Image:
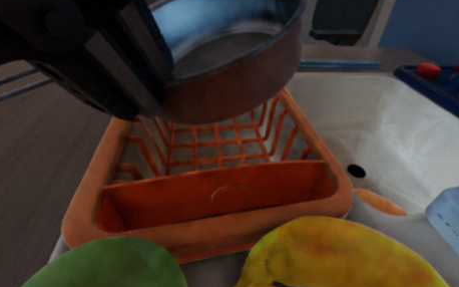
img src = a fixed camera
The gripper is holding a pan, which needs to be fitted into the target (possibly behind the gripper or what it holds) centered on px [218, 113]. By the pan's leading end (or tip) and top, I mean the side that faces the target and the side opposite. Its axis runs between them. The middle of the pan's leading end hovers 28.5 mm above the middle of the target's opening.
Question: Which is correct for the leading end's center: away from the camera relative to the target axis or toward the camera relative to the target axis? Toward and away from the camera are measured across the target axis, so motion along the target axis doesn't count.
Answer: Away
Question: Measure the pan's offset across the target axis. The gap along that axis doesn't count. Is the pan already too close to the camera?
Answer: No
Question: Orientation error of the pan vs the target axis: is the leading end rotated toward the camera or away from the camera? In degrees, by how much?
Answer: Away, 10°
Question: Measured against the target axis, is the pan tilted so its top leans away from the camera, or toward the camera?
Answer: Toward
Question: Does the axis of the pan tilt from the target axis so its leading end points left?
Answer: No
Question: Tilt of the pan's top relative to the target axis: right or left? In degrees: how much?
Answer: Left, 21°
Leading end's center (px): (223,68)
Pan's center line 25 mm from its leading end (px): (204,24)
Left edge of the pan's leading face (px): (153,88)
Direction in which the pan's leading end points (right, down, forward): [0.22, 0.60, 0.77]
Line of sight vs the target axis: 57°
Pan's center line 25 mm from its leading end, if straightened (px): (223,19)
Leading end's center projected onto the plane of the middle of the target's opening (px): (224,111)
